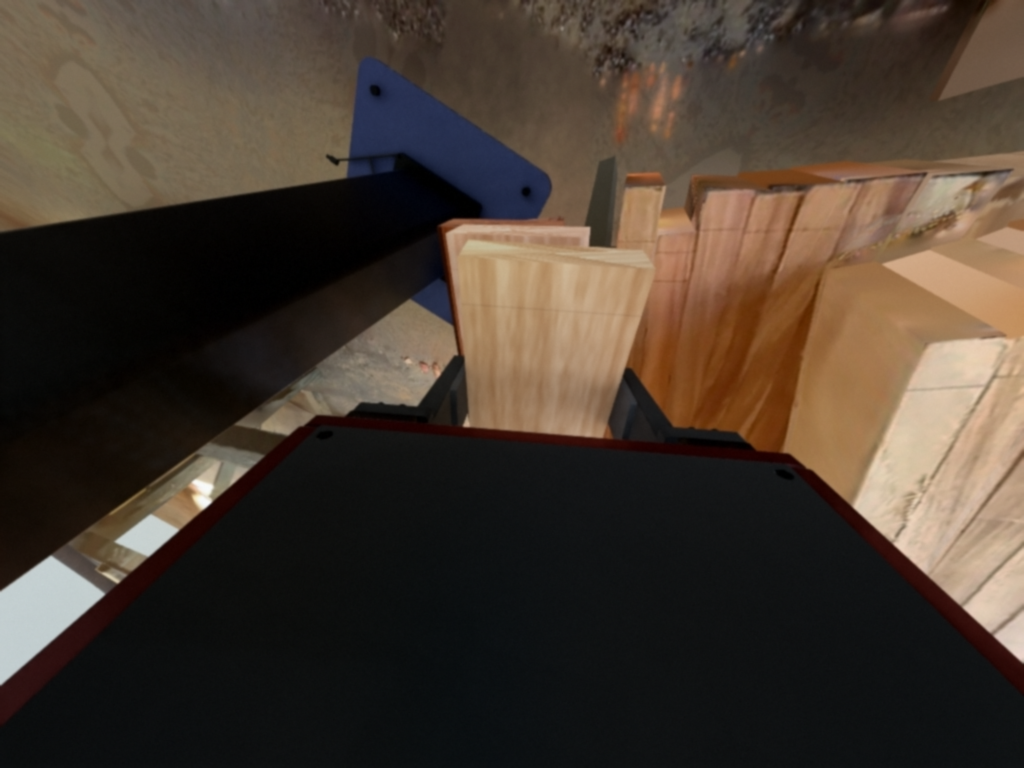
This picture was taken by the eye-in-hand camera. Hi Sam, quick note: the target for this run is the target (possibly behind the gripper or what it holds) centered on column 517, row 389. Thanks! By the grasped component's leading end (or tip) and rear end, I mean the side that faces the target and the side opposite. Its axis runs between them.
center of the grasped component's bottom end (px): [535, 411]
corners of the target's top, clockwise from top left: [445, 232], [584, 236], [563, 490], [481, 470]
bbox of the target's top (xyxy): [445, 232, 584, 490]
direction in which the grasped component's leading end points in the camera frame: [0.08, -0.64, 0.77]
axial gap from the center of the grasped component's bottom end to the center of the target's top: 22.0 mm
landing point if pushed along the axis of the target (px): [544, 390]
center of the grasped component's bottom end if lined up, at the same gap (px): [507, 409]

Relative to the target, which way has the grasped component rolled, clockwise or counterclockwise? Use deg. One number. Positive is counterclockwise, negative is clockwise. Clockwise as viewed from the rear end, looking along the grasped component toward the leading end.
-5

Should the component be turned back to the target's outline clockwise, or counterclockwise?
counterclockwise

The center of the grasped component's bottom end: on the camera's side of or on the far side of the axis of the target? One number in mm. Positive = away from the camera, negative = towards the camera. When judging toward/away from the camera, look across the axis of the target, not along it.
-9.2

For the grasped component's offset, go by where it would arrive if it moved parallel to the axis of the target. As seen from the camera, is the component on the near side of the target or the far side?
near

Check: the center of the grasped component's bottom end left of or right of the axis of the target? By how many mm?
right, 16.8 mm

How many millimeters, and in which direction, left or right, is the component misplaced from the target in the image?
16.8 mm, right

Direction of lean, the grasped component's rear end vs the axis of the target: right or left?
right

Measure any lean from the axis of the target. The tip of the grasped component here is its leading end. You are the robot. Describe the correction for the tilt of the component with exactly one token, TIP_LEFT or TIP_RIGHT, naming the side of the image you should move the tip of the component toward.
TIP_RIGHT
